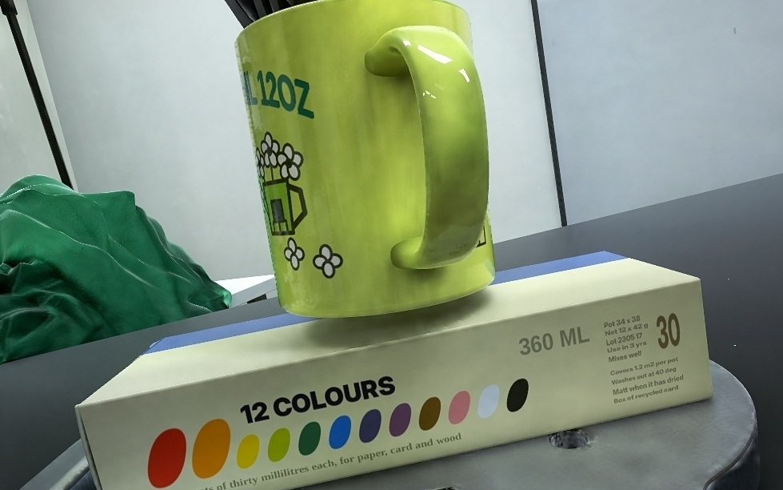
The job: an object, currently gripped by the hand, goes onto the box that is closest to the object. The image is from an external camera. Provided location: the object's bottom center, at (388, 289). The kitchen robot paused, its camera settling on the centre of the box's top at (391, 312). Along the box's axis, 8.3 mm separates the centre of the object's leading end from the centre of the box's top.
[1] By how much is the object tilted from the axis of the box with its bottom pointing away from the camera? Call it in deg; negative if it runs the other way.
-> -1
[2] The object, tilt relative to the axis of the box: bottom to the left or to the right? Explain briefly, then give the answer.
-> Bottom at (388, 289)
50 mm back along its center line: (371, 161)
If it were straight, that would be at (364, 162)
The difference has a component of 6.9 px to the right
At about 2.63 px/mm, that's 6.9 / 2.63 = 2.6 mm
Its upper end leans asin(2.6 / 50) = 3° that way, so its bottom points to the left
Final answer: left
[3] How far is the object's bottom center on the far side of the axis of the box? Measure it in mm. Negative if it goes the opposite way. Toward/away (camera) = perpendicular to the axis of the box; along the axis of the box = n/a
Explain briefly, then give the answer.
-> Bottom at (388, 289), box at (391, 312)
Gap along the axis ≈ 8.3 mm
Pushed straight on, it lands at (392, 310)
Its miss has a component of 2.1 px further from the camera
Scale that way ≈ 0.63 px/mm
Offset = 2.1 / 0.63 = 3.3 mm
Final answer: +3.3
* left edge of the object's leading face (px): (282, 305)
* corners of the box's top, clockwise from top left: (68, 407), (157, 338), (604, 249), (703, 277)
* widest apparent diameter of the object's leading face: 216 px
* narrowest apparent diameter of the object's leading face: 41 px
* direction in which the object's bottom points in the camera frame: [0.13, 0.98, 0.13]
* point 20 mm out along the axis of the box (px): (381, 262)
